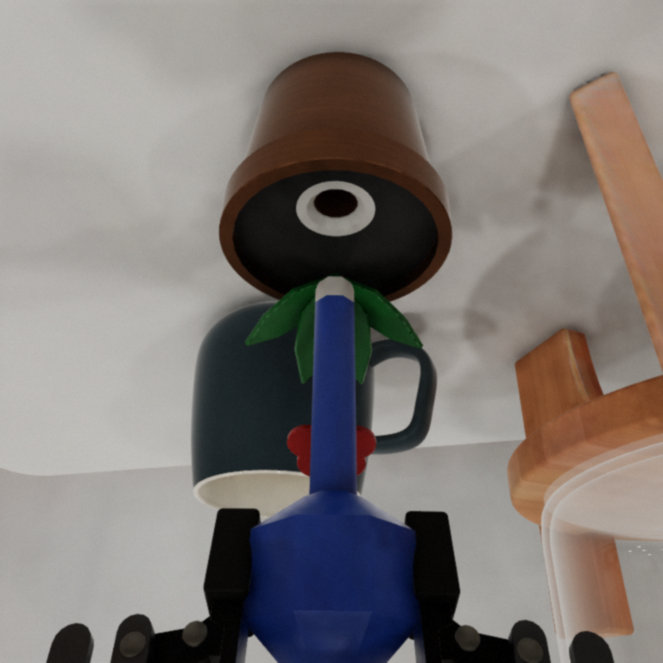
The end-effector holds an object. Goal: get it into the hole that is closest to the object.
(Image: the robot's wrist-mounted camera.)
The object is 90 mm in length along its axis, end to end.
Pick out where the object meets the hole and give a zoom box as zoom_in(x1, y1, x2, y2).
zoom_in(180, 100, 500, 420)
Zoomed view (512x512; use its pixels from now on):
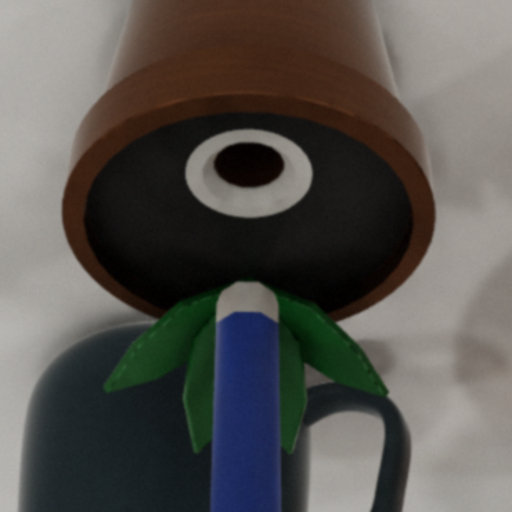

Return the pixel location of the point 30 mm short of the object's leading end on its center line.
(246, 454)

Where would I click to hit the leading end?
(247, 297)

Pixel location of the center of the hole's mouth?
(248, 175)

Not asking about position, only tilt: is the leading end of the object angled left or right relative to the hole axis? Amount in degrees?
left, 0.6°

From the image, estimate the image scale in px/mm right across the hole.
5.8

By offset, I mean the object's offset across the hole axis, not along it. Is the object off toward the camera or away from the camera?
away from the camera

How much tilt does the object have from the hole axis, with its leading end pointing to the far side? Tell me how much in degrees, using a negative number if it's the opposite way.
2.9

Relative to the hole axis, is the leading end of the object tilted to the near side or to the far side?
far side
